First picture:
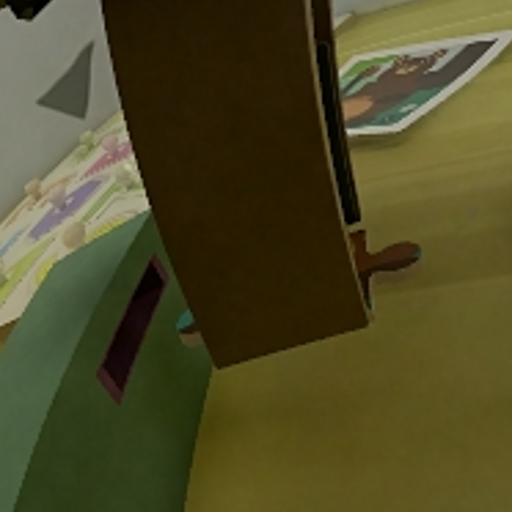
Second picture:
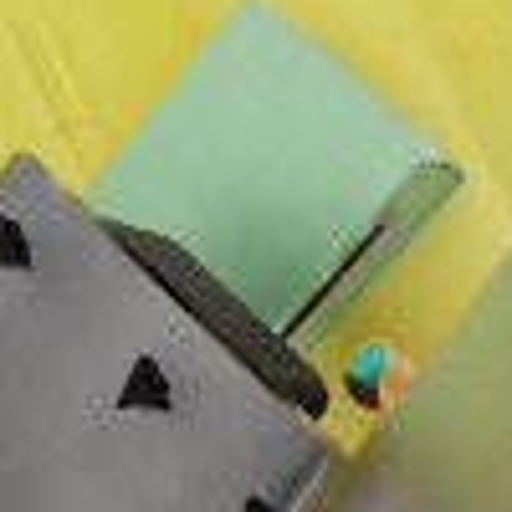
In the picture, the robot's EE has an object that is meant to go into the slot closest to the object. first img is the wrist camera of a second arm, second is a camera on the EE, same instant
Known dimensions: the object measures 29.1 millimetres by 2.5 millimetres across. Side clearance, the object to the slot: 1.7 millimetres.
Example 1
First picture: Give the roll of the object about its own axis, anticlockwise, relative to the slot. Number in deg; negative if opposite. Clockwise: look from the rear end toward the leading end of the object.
0
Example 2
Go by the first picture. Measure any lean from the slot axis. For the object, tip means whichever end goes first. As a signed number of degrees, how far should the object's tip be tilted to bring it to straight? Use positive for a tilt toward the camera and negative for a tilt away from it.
-9°
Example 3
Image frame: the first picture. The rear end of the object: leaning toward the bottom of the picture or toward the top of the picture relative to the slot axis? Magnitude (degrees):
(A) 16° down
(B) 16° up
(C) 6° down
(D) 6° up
C
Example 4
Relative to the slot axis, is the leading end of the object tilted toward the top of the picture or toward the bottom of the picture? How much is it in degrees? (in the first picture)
up, 6°
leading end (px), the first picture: (179, 330)
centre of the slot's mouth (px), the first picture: (136, 320)
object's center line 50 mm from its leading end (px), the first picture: (423, 255)
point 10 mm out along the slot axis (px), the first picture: (174, 301)
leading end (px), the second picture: (352, 355)
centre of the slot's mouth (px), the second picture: (306, 310)
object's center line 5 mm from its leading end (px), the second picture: (380, 376)
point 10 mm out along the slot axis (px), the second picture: (356, 360)
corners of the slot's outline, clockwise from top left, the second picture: (377, 224), (387, 226), (240, 391), (225, 395)
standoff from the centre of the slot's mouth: 0.0083 m
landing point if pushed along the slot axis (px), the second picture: (311, 315)
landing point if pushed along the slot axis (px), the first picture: (148, 345)
